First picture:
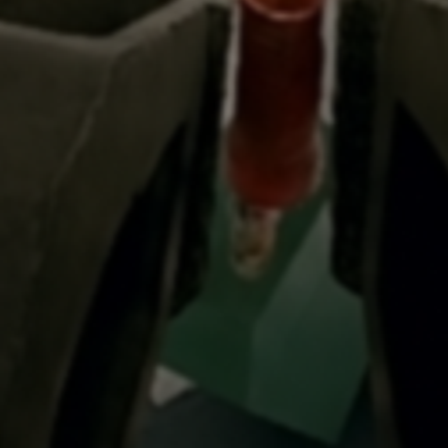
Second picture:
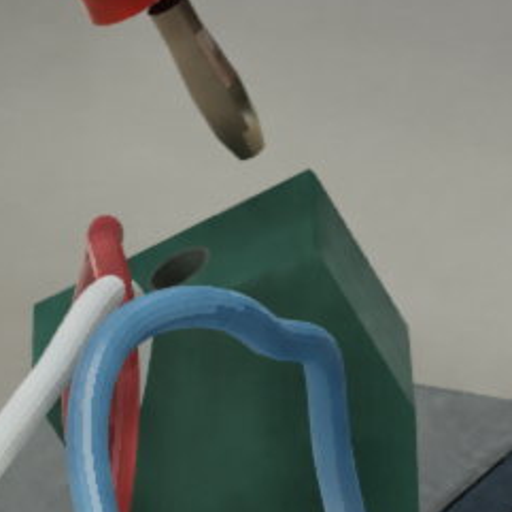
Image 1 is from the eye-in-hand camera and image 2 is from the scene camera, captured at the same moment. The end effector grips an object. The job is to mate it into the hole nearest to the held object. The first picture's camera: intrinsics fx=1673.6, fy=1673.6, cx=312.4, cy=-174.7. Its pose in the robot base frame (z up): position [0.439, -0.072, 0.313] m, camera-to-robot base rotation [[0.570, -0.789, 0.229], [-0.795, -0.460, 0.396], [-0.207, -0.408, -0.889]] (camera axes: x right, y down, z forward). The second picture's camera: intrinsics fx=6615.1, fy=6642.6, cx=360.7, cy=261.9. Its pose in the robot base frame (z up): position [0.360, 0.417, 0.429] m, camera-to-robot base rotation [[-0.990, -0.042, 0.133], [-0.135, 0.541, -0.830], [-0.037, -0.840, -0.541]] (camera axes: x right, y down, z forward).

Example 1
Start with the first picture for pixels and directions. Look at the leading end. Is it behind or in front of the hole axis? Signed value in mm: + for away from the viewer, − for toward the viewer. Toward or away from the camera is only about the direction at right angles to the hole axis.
-9.9
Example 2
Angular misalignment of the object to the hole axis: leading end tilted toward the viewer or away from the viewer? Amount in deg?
Away, 3 deg
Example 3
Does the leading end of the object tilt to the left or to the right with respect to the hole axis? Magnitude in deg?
0 deg
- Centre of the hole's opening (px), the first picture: (254, 208)
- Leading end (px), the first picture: (249, 270)
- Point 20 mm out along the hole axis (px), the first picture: (263, 90)
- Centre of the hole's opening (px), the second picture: (178, 268)
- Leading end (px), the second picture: (251, 152)
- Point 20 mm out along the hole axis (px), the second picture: (54, 70)
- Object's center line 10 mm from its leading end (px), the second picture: (195, 48)
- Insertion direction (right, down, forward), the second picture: [0.47, 0.77, 0.43]
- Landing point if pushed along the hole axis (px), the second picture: (278, 196)
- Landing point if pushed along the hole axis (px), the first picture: (247, 294)
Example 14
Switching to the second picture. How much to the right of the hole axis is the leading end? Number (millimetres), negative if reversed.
+9.8
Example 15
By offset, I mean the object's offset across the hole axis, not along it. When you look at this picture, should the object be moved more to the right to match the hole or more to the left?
left
